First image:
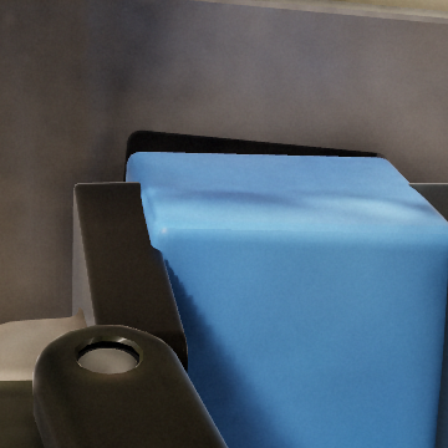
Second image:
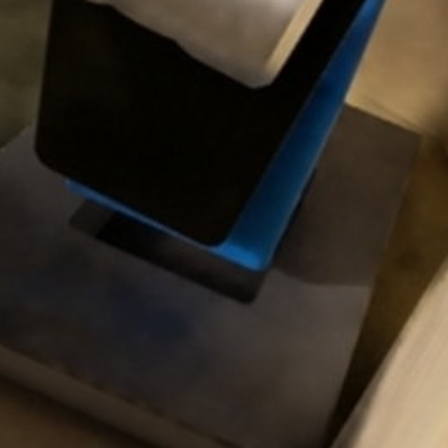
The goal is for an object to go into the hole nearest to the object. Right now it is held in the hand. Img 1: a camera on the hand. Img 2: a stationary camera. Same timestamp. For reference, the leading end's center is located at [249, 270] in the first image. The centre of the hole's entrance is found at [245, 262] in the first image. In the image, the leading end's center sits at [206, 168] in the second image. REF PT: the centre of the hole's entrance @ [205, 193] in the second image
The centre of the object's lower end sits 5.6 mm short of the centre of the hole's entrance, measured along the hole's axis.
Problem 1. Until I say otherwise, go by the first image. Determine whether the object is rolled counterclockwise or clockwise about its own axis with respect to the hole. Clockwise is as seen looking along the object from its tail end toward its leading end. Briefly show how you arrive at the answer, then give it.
Across its leading end, its midline runs from [120, 268] to [378, 273]
Matched to the hole, that would run from [120, 261] to [377, 280]
So it's rolled about 3° counterclockwise
Answer: Counterclockwise
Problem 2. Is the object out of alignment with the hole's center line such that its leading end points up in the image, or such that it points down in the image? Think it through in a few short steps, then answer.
Leading end at [249, 270]
20 mm back along its center line: [282, 333]
If it were straight, that would be at [263, 317]
The difference has a component of 15.8 px down in the image
At about 9.57 px/mm, that's 15.8 / 9.57 = 1.7 mm
Its tail end leans asin(1.7 / 20) = 5° that way, so its leading end points up in the image
Answer: Up
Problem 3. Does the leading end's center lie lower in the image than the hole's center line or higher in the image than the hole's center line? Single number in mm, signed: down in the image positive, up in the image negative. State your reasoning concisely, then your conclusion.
Leading end at [249, 270], hole at [245, 262]
Gap along the axis ≈ 5.6 mm
Pushed straight in, it lands at [246, 259]
Its miss has a component of 2.6 px up in the image
Scale that way ≈ 8.37 px/mm
Offset = 2.6 / 8.37 = 0.3 mm
Answer: -0.3
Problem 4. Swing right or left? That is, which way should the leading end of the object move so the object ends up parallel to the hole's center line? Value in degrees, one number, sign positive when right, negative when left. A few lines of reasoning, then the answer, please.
Leading end at [249, 270]
20 mm back along its center line: [282, 333]
If it were straight, that would be at [263, 317]
The difference has a component of 18.7 px right
At about 9.97 px/mm, that's 18.7 / 9.97 = 1.9 mm
Its tail end leans asin(1.9 / 20) = 5° that way, so its leading end points left
Answer: 5
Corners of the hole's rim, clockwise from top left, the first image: [128, 128], [391, 154], [359, 392], [104, 366]
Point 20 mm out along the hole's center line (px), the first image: [258, 306]
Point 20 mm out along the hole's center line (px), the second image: [217, 92]
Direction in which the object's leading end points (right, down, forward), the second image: [-0.32, 0.63, 0.71]
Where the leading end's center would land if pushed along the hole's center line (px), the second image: [204, 192]
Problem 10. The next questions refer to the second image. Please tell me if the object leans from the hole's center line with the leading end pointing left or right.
Left
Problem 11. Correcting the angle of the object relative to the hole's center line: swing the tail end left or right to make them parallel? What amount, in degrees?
6 degrees left
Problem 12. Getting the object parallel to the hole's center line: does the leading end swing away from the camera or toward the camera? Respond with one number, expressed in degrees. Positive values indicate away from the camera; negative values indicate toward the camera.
4
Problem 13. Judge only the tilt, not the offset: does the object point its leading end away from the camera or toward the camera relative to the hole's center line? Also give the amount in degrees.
4 degrees toward
